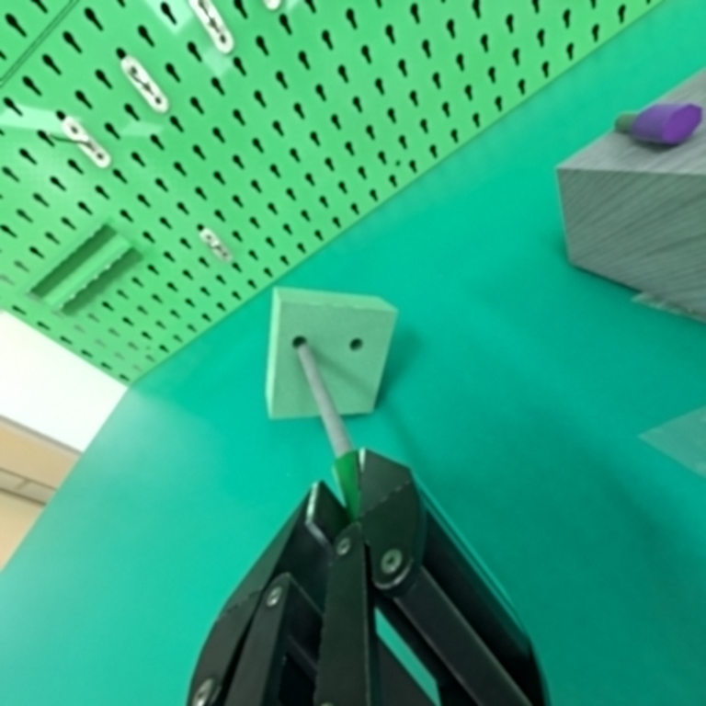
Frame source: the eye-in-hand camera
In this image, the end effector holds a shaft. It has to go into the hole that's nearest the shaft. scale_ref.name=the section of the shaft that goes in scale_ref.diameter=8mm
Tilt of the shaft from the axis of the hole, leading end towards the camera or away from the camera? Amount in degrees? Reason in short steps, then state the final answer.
If it were straight, the shaft would be seen about 27° from end-on
It's seen about 33° from end-on
Its tail end leans 33 - 27 = 6° away from the camera, so its leading end points towards the camera
Final answer: Towards, 6°
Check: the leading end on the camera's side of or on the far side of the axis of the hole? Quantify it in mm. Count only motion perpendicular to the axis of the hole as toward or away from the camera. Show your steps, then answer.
Leading end at (303, 347), hole at (299, 343)
Gap along the axis ≈ 4.8 mm
Pushed straight in, it lands at (301, 344)
Its miss has a component of 2.4 px away from the camera
Scale that way ≈ 1.33 px/mm
Offset = 2.4 / 1.33 = 1.8 mm
Final answer: Far side, 1.8 mm
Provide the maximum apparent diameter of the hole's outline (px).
16 px
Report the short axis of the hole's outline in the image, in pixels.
14 px
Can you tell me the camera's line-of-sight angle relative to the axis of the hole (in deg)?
26°
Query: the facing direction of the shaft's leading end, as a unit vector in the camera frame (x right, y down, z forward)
[-0.34, -0.52, 0.78]
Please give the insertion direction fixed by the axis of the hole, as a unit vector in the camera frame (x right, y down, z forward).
[-0.33, -0.43, 0.84]
